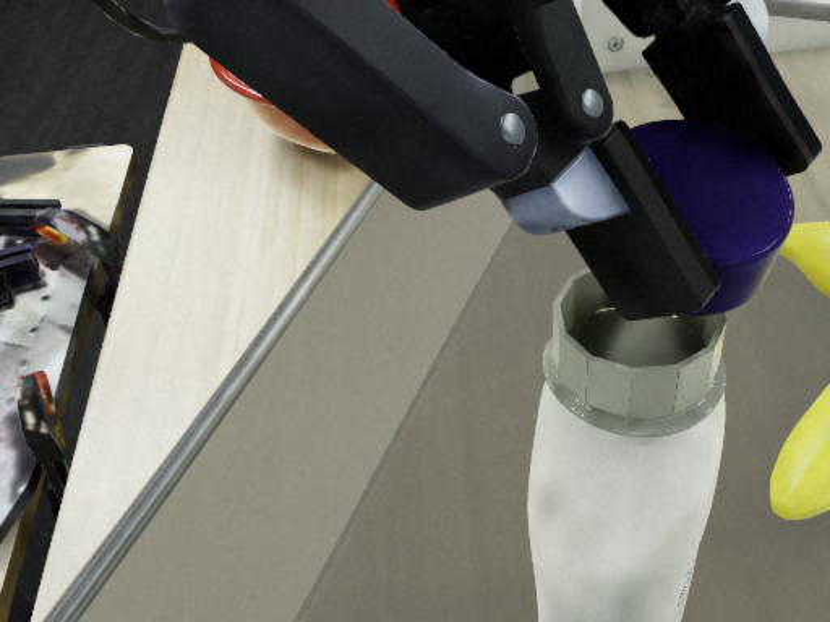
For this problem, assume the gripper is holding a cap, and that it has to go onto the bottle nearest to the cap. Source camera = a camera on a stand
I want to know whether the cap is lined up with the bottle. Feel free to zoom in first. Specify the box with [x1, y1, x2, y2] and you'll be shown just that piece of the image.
[460, 80, 830, 450]
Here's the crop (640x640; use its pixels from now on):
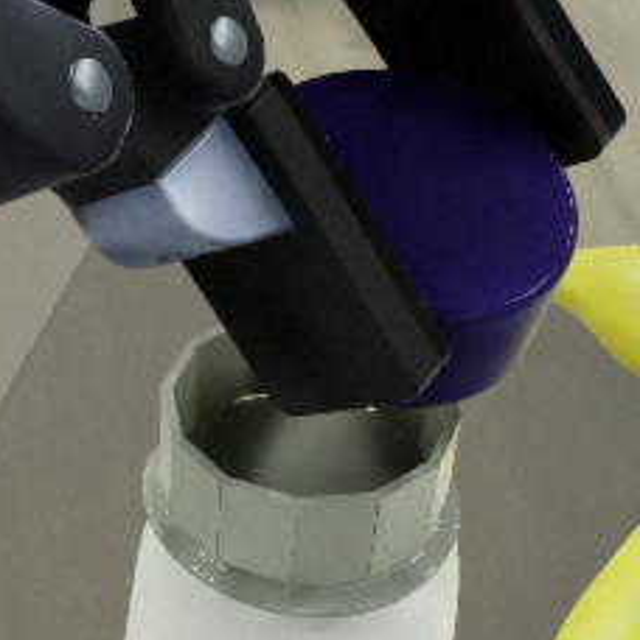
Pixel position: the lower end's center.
(367, 278)
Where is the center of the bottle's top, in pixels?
(309, 399)
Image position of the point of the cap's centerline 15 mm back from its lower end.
(402, 198)
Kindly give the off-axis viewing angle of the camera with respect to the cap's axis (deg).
43°
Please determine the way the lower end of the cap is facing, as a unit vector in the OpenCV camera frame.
[-0.07, 0.57, 0.82]
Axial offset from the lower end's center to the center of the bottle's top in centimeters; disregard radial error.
0.9 cm
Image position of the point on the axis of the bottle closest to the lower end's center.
(314, 347)
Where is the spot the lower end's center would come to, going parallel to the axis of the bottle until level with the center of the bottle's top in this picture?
(361, 330)
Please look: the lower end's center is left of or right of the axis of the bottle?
Right
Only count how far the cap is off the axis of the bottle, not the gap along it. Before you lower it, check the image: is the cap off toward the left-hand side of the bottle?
No
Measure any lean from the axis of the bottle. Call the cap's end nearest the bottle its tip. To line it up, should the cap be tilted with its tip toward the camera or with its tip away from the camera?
Tilt it 10° with its tip toward the camera.
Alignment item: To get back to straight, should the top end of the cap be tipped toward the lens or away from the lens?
The top end should be tipped 10° away from the lens.
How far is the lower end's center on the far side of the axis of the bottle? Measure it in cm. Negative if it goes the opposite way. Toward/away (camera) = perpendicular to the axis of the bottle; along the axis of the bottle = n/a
+1.4
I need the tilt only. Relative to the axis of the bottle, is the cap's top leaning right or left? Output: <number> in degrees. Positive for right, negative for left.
+11
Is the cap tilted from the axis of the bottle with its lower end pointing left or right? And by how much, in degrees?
Left, 11°
